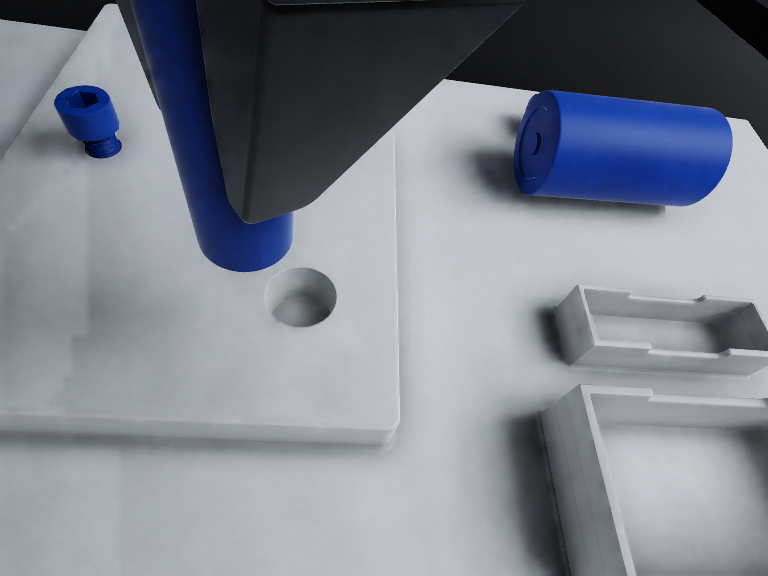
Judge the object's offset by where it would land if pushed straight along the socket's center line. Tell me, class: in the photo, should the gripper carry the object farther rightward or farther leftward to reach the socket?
It should carry it farther rightward.

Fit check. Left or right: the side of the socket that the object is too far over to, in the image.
Left

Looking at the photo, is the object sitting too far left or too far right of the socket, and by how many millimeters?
Too far left, 10 mm

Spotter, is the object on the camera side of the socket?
Yes

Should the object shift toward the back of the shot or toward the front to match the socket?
Toward the back

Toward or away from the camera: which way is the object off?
Toward the camera

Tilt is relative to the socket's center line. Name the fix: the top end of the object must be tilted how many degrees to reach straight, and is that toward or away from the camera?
3 degrees away from the camera

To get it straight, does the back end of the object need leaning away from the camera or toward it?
Away from the camera

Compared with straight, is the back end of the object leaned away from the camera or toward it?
Toward the camera
